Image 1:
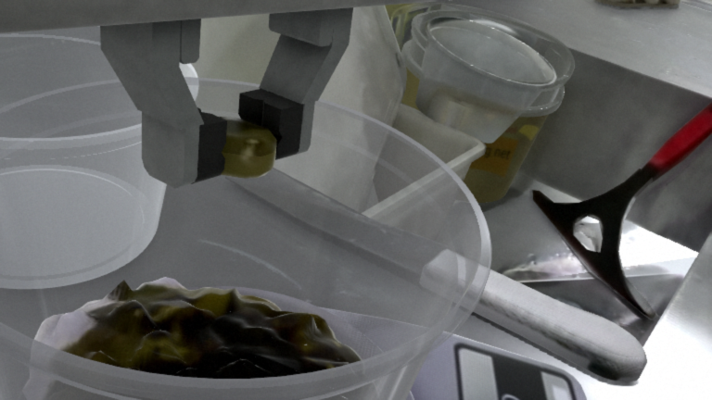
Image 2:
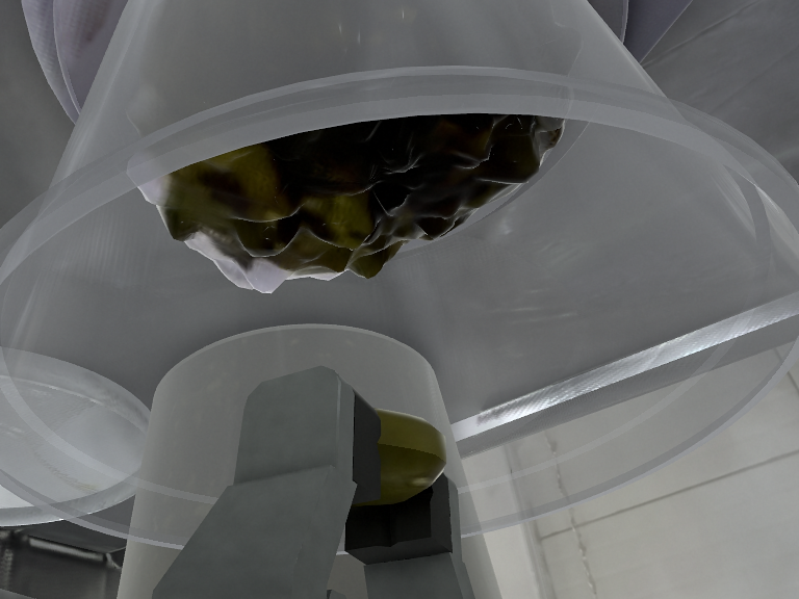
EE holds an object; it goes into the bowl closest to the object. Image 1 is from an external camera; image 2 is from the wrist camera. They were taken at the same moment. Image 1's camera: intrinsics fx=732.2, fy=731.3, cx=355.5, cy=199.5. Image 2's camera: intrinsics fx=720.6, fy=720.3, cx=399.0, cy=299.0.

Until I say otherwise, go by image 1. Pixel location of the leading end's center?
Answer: (230, 162)
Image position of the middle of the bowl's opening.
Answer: (223, 186)
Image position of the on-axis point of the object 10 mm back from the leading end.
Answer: (232, 130)
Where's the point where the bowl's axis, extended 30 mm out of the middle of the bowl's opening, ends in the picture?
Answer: (232, 89)
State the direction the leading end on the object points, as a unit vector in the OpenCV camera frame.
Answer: [-0.12, 0.91, 0.40]
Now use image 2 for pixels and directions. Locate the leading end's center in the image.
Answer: (366, 435)
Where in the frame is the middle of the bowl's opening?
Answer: (403, 423)
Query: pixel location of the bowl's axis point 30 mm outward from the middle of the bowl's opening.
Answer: (428, 584)
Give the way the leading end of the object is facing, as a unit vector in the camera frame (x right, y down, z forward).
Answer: [0.00, -0.81, 0.59]
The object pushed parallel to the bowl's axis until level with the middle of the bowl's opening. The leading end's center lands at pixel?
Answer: (364, 419)
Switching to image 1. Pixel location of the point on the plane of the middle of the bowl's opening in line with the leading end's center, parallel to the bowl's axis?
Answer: (229, 172)
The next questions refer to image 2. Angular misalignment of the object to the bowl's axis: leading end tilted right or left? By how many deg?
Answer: Right, 8°
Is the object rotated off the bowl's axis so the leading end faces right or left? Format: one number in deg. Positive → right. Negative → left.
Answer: 8
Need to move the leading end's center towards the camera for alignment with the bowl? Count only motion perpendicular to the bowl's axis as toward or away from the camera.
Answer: No
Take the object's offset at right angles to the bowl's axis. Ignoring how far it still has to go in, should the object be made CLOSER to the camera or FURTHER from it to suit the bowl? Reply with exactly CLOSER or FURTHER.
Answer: FURTHER
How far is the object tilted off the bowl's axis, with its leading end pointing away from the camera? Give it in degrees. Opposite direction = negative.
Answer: 0
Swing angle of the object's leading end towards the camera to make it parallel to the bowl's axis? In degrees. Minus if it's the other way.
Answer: 0
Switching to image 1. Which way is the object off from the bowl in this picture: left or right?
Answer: right
